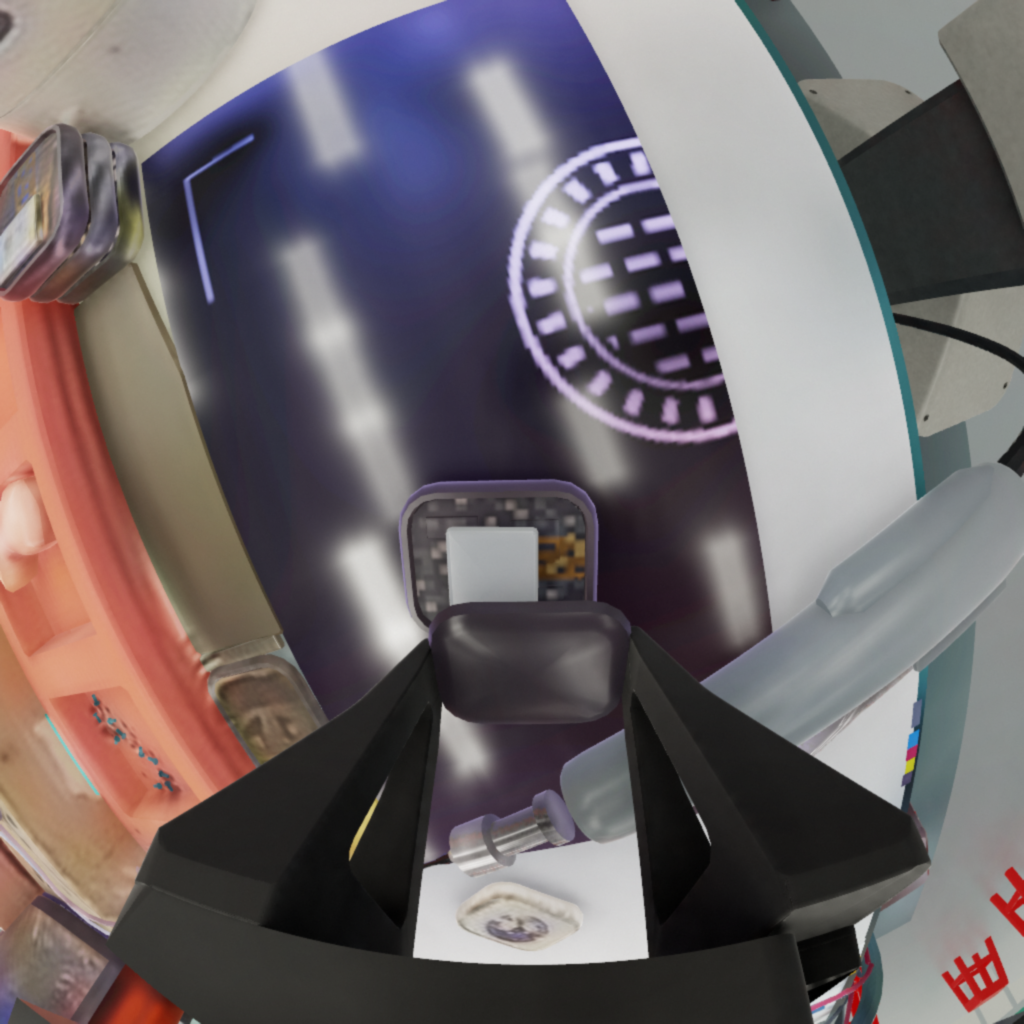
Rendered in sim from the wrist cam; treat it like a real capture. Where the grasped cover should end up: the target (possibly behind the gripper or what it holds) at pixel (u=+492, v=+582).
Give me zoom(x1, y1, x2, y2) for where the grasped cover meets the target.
zoom(320, 530, 630, 840)
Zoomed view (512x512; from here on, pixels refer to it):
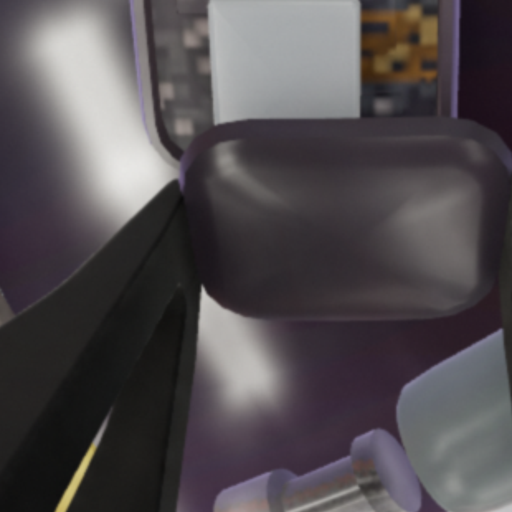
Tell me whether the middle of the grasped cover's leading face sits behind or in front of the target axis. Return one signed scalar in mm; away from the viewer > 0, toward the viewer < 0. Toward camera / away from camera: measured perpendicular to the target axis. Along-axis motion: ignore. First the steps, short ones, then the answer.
Leading end at (347, 221), target at (284, 86)
Gap along the axis ≈ 6.2 mm
Pushed straight on, it lands at (348, 198)
Its miss has a component of 102.9 px away from the viewer
Scale that way ≈ 6.57 px/mm
Offset = 102.9 / 6.57 = 15.7 mm
So: 15.7
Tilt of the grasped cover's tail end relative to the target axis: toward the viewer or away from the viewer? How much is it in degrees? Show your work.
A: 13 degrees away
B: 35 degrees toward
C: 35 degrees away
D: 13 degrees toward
If it were straight, the grasped cover would be seen about 31° from end-on
It's seen about 44° from end-on
Its tail end leans 44 - 31 = 13° away from the viewer, so its leading end points toward the viewer
So: A
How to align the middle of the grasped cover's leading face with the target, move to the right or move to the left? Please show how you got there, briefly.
Leading end at (347, 221), target at (284, 86)
Gap along the axis ≈ 6.2 mm
Pushed straight on, it lands at (348, 198)
Its miss has a component of 78.4 px to the right
Scale that way ≈ 7.37 px/mm
Offset = 78.4 / 7.37 = 10.6 mm
So: left
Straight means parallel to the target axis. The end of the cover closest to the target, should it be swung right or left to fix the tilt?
It should be swung right.
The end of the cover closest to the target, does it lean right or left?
It leans left.
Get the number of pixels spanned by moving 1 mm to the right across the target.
7.5
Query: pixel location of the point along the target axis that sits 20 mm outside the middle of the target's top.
(267, 153)
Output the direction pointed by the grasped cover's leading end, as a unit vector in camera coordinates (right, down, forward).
[0.03, -0.45, 0.89]
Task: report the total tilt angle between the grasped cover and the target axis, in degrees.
13
